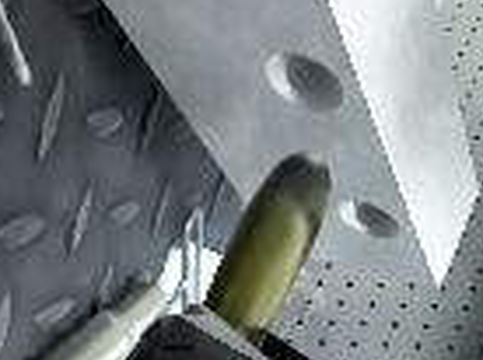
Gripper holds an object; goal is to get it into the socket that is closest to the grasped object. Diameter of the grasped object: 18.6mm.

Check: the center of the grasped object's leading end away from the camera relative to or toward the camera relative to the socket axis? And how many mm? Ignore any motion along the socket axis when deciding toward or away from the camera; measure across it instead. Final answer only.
14.8 mm away
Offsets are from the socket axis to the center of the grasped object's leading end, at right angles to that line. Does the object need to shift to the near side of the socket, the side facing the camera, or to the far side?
near
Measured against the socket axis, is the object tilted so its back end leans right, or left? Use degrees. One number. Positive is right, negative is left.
0
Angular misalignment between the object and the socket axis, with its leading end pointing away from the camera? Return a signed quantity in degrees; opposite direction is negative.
2
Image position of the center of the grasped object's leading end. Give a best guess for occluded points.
[310, 163]
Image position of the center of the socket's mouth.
[304, 83]
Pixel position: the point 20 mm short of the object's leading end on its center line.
[278, 230]
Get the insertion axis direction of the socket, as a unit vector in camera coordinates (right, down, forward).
[0.42, -0.87, 0.26]
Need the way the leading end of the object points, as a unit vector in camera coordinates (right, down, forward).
[0.41, -0.87, 0.29]
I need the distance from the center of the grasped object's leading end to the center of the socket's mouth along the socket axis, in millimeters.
9.7
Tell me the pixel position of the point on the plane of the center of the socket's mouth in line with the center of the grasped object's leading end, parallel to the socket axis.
[325, 131]
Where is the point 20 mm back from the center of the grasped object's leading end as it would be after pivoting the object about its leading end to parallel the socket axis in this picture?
[277, 231]
